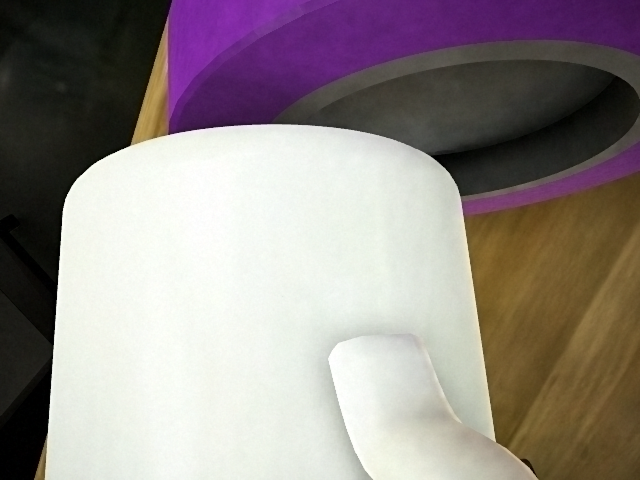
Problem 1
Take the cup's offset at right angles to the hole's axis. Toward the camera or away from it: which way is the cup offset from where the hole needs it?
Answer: Toward

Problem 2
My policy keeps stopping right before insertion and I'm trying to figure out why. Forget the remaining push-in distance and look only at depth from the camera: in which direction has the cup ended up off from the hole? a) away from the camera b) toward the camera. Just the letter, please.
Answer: b

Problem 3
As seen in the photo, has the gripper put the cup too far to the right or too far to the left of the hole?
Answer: It has put it too far to the left.

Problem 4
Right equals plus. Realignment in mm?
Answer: 35 mm

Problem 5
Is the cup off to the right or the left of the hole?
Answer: It's off to the left.
